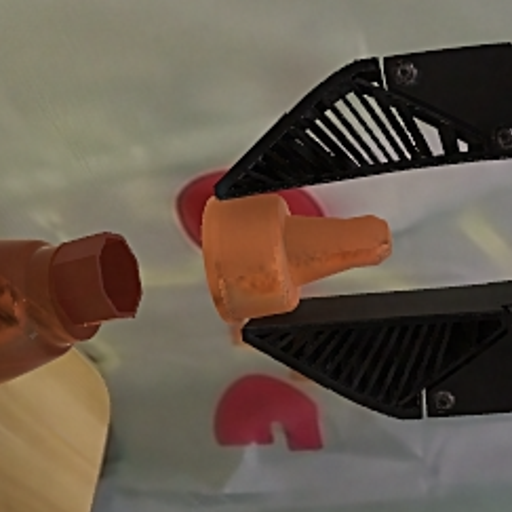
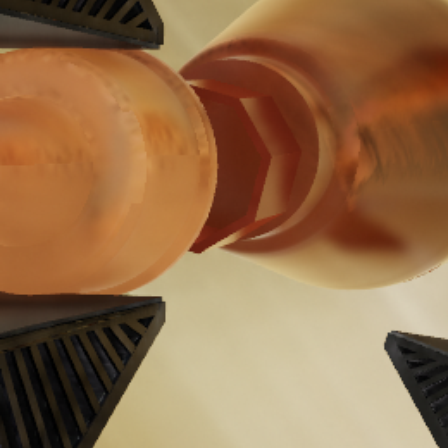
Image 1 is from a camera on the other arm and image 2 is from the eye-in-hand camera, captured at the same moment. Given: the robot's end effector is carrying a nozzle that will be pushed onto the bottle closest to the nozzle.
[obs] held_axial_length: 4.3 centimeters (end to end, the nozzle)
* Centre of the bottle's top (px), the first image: (120, 275)
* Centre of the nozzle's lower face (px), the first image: (222, 260)
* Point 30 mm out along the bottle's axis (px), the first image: (224, 252)
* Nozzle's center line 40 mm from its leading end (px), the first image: (381, 240)
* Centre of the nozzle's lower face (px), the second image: (96, 169)
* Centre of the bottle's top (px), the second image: (187, 167)
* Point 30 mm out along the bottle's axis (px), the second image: (94, 184)
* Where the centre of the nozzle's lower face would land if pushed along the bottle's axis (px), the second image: (186, 154)
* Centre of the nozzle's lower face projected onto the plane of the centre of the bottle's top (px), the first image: (122, 281)

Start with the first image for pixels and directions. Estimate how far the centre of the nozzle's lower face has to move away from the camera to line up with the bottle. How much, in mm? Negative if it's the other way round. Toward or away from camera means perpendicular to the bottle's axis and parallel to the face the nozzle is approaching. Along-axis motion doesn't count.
-0.4

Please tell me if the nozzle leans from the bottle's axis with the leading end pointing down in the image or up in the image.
Up

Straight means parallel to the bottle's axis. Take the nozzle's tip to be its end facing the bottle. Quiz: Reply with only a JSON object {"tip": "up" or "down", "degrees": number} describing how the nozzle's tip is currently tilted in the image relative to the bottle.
{"tip": "up", "degrees": 4}

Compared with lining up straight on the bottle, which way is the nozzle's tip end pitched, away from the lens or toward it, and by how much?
Toward the lens, 2°

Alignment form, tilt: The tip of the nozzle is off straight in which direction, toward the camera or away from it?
The tip is off straight by 2° toward the camera.

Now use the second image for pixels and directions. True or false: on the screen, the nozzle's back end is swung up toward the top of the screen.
True

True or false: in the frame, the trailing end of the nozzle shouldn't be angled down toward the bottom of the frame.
False
